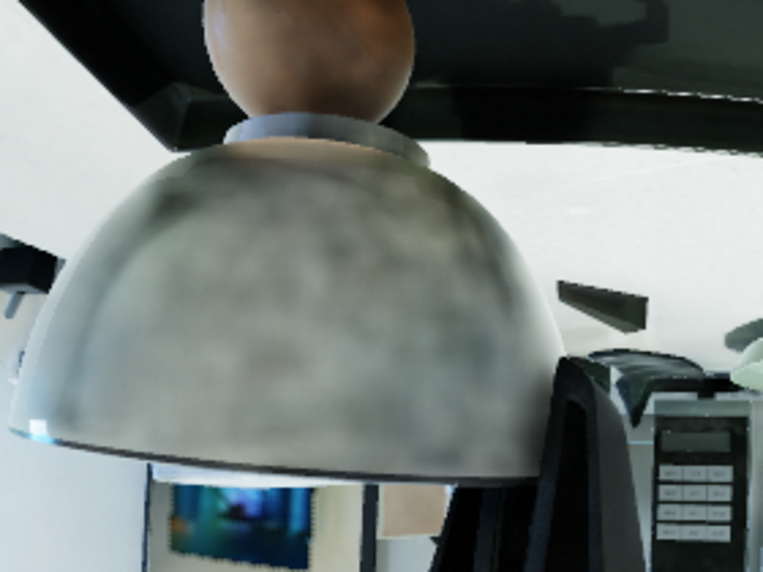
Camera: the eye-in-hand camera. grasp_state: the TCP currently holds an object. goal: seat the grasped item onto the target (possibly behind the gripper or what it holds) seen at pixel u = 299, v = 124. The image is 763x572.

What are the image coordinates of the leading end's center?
(327, 154)

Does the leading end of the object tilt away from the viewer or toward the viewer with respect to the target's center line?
Toward

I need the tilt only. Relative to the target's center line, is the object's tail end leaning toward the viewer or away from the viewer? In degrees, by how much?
Away, 6°

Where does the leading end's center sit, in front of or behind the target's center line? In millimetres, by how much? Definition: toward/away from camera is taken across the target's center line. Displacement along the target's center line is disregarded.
Behind, 6.5 mm

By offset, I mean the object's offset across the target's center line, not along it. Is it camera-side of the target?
No.

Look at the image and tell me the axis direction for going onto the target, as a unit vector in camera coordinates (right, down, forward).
[0.04, -0.99, 0.15]

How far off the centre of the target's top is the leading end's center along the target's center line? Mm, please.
2.9 mm

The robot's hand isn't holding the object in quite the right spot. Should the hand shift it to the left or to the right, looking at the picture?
It should shift it to the left.

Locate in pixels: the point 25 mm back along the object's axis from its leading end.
(311, 266)

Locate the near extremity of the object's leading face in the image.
(336, 115)

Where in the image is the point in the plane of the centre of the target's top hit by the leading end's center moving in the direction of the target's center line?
(328, 142)
